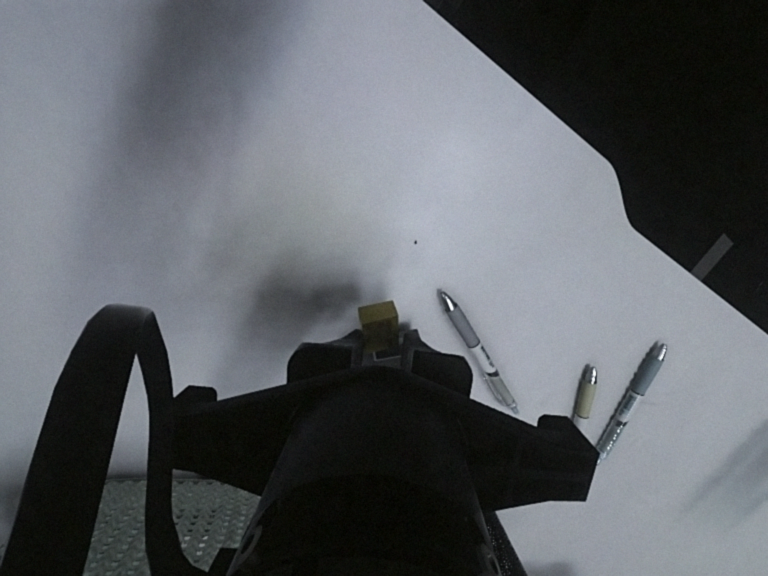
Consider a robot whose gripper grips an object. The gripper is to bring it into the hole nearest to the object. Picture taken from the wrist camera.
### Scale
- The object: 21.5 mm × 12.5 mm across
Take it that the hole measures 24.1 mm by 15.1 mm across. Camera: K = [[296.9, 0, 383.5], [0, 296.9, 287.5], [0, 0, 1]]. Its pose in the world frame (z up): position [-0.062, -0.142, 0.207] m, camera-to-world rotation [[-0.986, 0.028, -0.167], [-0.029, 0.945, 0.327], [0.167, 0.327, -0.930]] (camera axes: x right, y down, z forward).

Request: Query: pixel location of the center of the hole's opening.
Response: (391, 348)

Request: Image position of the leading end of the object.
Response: (380, 342)

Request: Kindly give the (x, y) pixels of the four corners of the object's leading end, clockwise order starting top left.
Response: (362, 338), (393, 331), (399, 346), (366, 354)

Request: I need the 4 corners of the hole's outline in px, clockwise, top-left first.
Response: (373, 343), (405, 338), (410, 353), (376, 359)

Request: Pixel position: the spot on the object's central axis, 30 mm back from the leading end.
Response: (378, 313)

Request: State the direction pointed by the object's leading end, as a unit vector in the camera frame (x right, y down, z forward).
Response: [0.03, 0.68, 0.73]

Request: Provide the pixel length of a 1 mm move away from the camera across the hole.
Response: 1.1

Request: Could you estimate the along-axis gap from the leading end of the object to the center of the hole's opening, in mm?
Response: 17.9 mm

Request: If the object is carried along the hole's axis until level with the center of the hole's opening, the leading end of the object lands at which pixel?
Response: (381, 360)

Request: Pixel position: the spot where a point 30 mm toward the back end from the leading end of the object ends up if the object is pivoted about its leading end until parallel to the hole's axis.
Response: (378, 307)

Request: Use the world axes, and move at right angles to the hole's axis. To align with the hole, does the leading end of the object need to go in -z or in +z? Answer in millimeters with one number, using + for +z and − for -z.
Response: -8.5

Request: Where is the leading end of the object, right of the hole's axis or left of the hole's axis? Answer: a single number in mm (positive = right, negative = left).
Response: -7.4

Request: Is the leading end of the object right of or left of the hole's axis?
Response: Left

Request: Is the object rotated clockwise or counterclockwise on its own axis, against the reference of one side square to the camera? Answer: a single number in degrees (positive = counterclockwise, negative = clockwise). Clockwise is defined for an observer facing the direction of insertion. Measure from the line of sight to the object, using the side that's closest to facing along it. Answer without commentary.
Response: 11

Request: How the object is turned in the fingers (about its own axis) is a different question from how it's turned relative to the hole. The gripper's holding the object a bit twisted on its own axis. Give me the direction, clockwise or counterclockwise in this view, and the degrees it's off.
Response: Counterclockwise, 18°

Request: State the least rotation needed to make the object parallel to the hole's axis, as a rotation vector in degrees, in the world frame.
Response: [9, 1, -2]

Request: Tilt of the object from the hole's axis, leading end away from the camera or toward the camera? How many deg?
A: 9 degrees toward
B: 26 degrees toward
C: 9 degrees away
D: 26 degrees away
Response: C

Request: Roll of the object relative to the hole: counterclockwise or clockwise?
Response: Counterclockwise

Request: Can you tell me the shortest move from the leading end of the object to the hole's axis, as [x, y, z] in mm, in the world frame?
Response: [-8.5, -3.7, -8.5]

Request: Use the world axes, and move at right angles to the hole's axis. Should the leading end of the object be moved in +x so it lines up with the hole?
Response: No

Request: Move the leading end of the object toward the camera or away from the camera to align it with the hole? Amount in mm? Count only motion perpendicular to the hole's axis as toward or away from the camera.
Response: Away, 10.2 mm

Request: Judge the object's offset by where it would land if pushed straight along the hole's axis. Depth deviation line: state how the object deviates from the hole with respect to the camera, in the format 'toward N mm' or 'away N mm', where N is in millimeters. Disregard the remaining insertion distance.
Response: toward 10.2 mm

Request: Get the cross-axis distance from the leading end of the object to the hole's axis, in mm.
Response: 12.6 mm

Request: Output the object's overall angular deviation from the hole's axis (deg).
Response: 9 degrees
